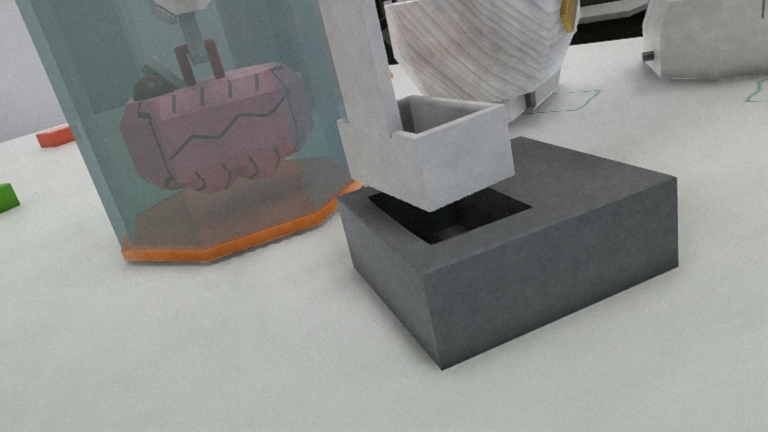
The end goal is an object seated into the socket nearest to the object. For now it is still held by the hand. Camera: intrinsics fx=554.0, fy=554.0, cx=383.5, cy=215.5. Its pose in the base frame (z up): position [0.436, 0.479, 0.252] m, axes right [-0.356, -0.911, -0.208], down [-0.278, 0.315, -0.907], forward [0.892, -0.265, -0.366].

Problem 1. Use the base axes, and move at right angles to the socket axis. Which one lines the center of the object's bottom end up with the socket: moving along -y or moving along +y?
-y

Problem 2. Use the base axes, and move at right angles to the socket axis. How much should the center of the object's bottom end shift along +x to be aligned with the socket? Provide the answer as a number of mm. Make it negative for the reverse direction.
-1

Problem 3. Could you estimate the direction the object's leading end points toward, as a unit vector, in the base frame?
[0.01, -0.02, -1.00]

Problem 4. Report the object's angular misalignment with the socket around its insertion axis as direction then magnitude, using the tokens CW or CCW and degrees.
CCW 7

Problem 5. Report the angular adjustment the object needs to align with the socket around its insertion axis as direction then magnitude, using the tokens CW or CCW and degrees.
CW 7

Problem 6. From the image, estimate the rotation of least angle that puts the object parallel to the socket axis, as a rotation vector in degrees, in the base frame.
[1, 0, 0]

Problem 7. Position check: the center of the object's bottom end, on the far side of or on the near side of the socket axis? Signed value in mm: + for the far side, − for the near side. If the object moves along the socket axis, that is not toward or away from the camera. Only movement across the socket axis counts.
0

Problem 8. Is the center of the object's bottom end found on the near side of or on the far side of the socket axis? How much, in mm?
0 mm

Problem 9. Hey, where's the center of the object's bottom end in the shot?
[426, 177]

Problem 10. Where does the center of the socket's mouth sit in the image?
[440, 201]

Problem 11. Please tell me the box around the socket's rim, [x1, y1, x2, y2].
[365, 169, 533, 246]

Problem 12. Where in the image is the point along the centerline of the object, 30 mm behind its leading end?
[400, 51]

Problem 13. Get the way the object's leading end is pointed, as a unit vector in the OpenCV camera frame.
[0.22, 0.90, 0.38]

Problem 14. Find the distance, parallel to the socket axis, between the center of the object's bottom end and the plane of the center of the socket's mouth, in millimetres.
7 mm

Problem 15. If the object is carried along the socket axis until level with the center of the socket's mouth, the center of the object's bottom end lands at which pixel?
[431, 204]

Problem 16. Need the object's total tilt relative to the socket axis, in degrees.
1°

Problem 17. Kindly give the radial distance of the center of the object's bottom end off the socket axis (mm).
2 mm
